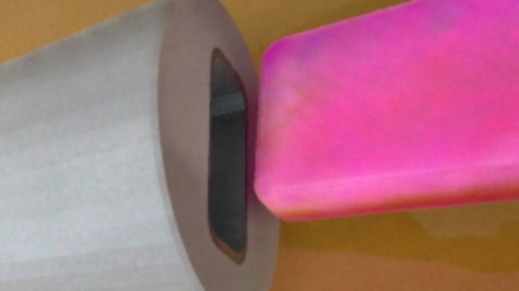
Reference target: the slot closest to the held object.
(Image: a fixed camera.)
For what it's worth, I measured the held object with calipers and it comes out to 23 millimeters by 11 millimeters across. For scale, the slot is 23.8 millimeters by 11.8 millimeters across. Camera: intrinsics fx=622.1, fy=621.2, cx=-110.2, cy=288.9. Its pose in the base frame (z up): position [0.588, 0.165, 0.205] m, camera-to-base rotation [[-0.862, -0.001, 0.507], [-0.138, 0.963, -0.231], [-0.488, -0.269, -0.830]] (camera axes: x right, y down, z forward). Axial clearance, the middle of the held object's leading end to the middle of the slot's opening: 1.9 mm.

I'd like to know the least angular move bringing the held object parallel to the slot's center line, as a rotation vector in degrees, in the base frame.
[1, 0, 3]

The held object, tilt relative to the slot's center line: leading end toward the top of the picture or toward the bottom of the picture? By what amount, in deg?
2.4 degrees up

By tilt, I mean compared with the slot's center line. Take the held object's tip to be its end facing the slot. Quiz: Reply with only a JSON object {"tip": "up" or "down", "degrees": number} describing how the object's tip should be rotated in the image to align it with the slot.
{"tip": "down", "degrees": 2.4}

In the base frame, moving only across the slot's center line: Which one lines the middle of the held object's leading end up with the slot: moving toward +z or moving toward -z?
+z

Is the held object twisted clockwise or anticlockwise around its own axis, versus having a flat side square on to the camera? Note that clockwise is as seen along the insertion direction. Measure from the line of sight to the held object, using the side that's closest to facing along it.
clockwise

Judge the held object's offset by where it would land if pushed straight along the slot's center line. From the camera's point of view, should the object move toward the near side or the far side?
Toward the near side.

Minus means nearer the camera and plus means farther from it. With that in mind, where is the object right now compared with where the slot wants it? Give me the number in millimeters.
+9 mm

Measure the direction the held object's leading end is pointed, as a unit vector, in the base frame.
[0.96, -0.05, -0.28]

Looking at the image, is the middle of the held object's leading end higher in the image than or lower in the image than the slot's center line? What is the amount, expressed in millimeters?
2 mm higher

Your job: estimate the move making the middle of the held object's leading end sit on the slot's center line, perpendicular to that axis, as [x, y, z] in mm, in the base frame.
[2.1, 5.8, 6.9]

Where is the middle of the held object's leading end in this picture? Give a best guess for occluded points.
(265, 134)

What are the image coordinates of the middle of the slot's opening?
(229, 156)

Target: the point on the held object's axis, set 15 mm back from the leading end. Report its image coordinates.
(411, 106)

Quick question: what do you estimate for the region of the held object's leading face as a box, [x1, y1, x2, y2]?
[247, 40, 280, 225]

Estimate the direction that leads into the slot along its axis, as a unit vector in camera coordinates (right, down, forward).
[-0.68, 0.08, 0.72]

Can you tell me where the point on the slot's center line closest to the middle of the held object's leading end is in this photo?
(246, 152)

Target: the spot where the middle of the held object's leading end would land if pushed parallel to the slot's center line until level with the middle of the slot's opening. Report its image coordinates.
(248, 138)
